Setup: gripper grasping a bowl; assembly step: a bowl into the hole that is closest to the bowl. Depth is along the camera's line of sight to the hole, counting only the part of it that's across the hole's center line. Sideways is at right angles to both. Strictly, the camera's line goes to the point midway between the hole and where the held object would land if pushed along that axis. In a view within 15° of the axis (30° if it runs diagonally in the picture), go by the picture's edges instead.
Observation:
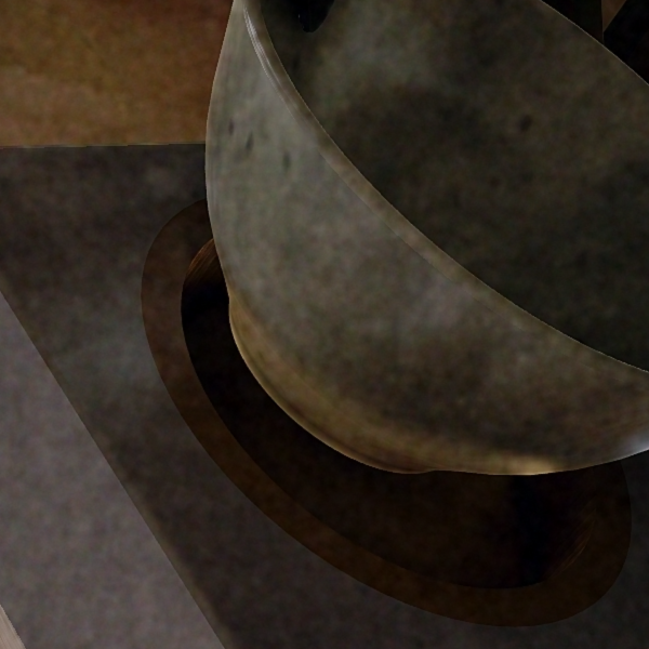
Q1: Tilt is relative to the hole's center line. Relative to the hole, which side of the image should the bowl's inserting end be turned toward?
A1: Right
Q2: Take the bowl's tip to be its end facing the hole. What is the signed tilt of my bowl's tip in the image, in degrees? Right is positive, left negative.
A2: -2°
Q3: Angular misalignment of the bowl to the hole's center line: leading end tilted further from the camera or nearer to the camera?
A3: nearer
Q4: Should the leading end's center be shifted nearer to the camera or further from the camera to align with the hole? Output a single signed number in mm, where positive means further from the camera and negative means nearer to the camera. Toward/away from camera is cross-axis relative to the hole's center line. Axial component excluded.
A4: 6
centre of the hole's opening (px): (395, 392)
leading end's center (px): (346, 367)
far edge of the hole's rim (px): (468, 295)
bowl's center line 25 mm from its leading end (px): (425, 271)
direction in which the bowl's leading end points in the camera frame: [-0.53, 0.67, 0.52]
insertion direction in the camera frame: [-0.48, 0.67, 0.57]
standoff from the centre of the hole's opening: 2 mm
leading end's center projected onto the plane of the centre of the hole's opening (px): (341, 373)
